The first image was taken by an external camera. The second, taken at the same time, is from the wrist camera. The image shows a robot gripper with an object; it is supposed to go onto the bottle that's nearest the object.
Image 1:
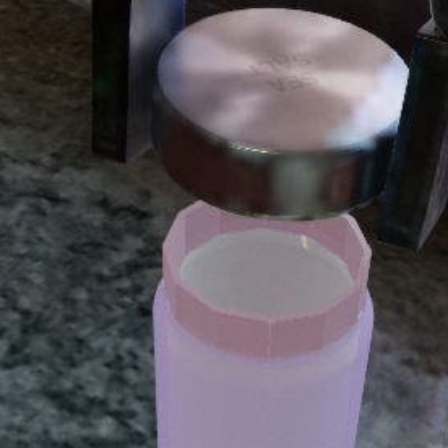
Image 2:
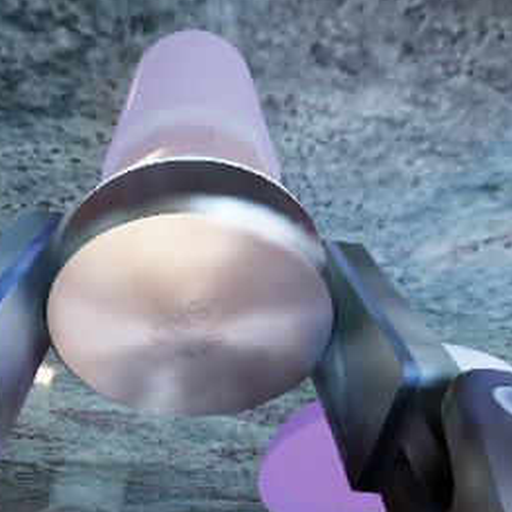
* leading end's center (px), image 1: (281, 141)
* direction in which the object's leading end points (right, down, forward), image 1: [-0.13, 0.70, 0.70]
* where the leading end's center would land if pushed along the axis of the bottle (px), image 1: (275, 233)
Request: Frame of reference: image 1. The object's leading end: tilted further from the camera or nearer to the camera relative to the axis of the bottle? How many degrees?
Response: 0 degrees
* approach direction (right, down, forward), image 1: [-0.12, 0.70, 0.70]
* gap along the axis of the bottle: 2.14 cm
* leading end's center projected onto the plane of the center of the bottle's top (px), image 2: (190, 211)
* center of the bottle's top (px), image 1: (268, 248)
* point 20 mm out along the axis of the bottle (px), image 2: (189, 290)
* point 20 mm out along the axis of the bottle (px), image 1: (273, 162)
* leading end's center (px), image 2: (189, 275)
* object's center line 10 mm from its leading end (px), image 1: (284, 93)
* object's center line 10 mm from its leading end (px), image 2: (188, 316)
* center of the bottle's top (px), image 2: (189, 229)
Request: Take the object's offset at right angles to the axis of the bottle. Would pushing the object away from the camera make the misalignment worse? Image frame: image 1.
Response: Yes
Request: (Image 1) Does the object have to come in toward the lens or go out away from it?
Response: in
